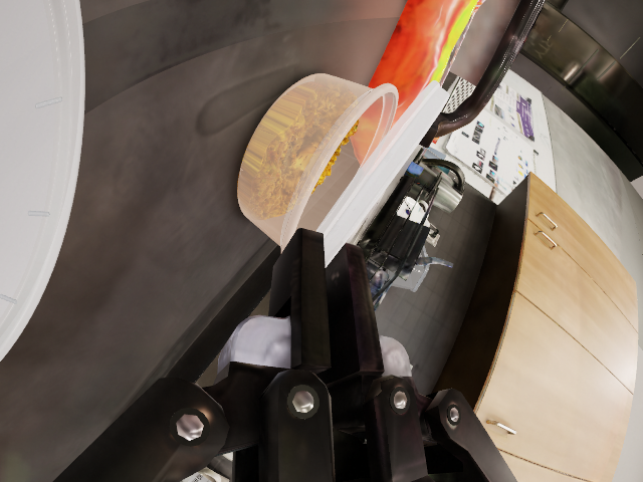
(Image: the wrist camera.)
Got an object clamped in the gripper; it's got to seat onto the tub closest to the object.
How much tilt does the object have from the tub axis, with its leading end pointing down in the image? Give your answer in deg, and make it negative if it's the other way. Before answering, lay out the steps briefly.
Leading end at (358,188)
10 mm back along its center line: (376,201)
If it were straight, that would be at (377,200)
The difference has a component of 1.9 px down in the image
At about 2.15 px/mm, that's 1.9 / 2.15 = 0.9 mm
Its tail end leans asin(0.9 / 10) = 5° that way, so its leading end points up in the image
Answer: -5
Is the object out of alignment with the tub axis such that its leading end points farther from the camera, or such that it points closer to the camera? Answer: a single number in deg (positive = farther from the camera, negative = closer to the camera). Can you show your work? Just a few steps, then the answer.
If it were straight, the object would be seen about 82° from end-on
It's seen about 87° from end-on
Its tail end leans 87 - 82 = 5° farther from the camera, so its leading end points closer to the camera
Answer: -5
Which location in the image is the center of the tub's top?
(349,181)
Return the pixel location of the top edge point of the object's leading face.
(430,92)
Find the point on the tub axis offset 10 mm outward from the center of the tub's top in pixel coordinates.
(364,190)
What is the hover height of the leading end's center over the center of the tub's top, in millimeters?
10.9
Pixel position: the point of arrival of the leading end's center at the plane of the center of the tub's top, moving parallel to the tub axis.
(339,177)
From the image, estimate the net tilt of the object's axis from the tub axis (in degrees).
8
